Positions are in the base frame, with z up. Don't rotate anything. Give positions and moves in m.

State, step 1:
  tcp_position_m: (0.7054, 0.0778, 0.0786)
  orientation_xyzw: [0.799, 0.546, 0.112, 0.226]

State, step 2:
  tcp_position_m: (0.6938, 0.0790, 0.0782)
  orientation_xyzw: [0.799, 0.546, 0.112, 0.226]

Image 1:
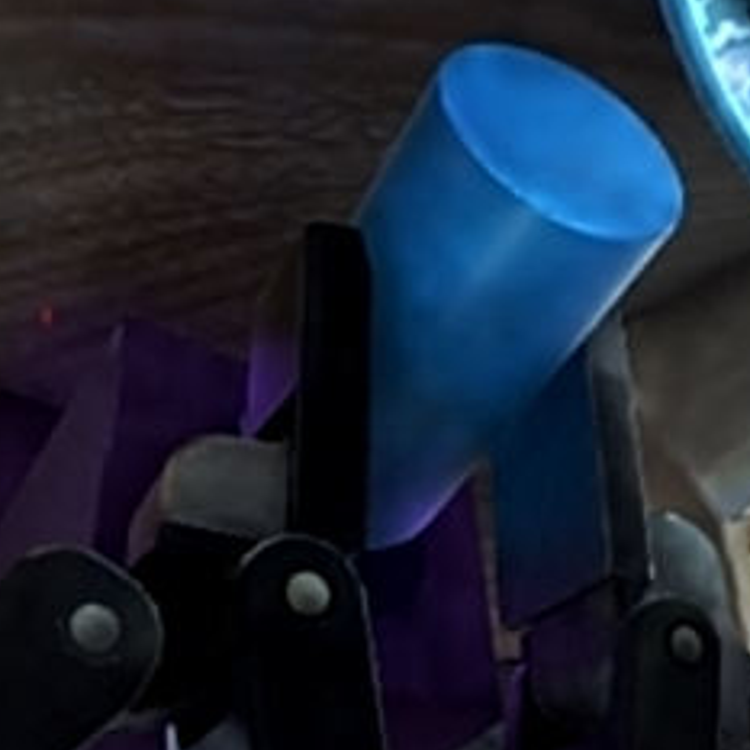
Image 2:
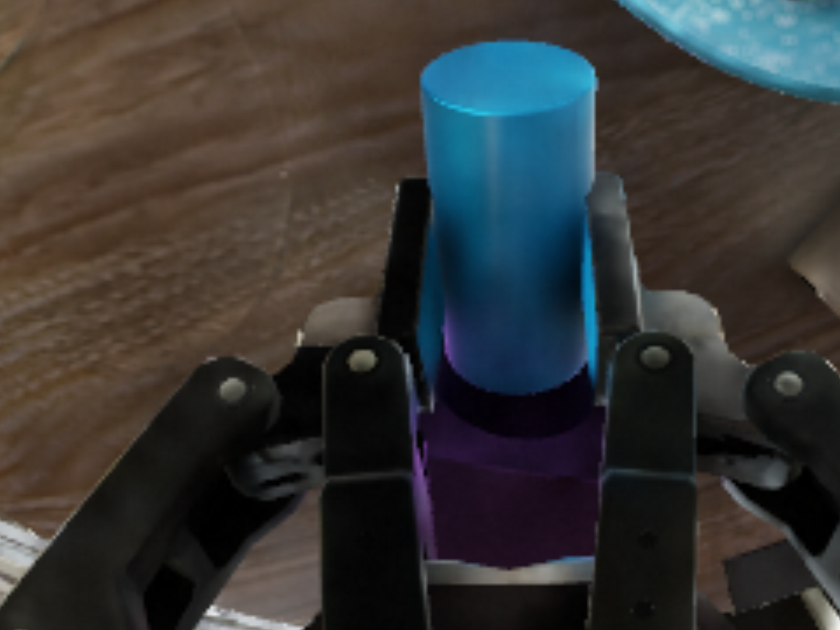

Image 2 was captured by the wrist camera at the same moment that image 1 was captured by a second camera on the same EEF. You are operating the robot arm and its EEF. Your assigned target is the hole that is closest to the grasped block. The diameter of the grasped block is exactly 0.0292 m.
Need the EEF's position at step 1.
(0.7054, 0.0778, 0.0786)
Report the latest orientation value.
[0.799, 0.546, 0.112, 0.226]
